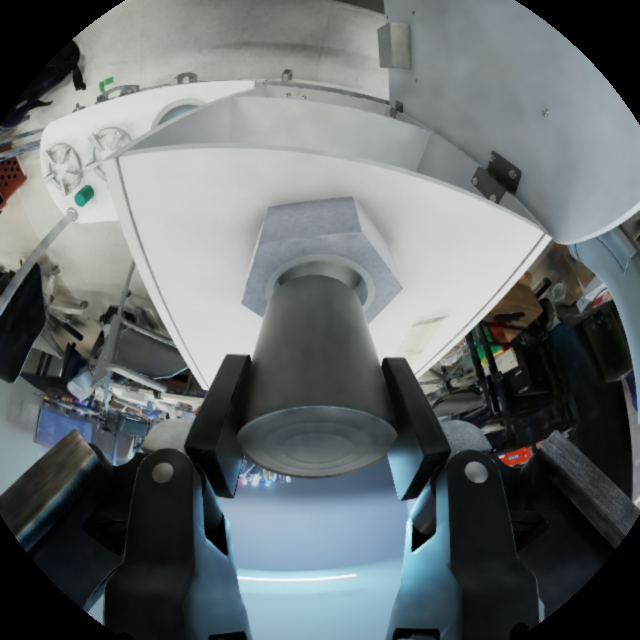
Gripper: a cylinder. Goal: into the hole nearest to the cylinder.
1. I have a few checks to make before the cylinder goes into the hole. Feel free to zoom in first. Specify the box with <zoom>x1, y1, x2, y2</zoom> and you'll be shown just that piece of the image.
<zoom>160, 190, 440, 470</zoom>
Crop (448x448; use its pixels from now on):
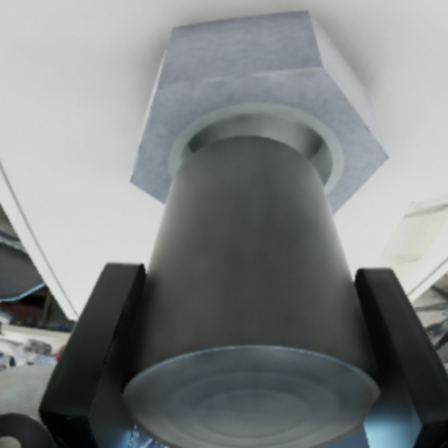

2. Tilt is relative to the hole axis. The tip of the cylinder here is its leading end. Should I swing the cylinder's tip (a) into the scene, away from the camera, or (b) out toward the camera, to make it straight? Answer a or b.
b

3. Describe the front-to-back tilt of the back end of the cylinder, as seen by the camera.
Leaning toward the camera

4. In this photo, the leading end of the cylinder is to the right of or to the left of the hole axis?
left

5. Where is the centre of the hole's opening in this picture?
[256, 170]

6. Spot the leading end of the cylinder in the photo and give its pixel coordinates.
[246, 204]

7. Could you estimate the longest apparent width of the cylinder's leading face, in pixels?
154 px

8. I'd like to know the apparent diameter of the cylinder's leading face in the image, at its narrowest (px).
127 px

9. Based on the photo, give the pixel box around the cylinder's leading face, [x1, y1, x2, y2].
[169, 133, 323, 261]

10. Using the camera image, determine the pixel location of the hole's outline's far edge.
[256, 214]

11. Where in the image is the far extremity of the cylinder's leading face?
[248, 261]

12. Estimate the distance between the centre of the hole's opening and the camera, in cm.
11.9 cm

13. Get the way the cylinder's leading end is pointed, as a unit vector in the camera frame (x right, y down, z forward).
[-0.03, -0.58, 0.81]

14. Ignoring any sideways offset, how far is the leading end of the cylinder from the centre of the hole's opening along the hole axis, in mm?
11 mm

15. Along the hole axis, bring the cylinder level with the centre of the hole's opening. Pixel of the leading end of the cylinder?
[246, 172]
